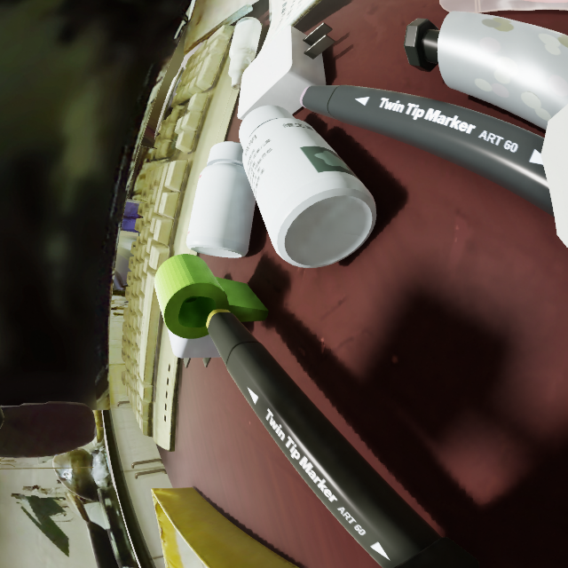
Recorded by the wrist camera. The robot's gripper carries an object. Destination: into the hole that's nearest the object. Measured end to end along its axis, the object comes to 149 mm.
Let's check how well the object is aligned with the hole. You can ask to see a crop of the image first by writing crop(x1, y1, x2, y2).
crop(140, 290, 260, 410)
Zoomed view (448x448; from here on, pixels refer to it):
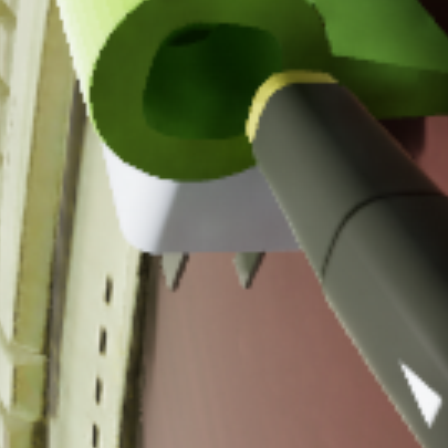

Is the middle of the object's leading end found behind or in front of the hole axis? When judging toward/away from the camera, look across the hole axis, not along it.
Behind

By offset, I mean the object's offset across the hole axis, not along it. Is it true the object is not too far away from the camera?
No
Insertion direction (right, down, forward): [-0.49, -0.49, 0.72]
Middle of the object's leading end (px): [290, 107]
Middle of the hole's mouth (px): [213, 83]

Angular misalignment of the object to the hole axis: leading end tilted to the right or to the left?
Left

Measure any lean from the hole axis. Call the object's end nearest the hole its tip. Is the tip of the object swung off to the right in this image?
No.

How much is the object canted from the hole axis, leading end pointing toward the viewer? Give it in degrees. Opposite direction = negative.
1.2
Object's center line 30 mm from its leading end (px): [411, 278]
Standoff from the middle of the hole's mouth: 1.2 mm
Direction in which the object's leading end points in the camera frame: [-0.55, -0.47, 0.69]
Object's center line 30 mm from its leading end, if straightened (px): [393, 284]
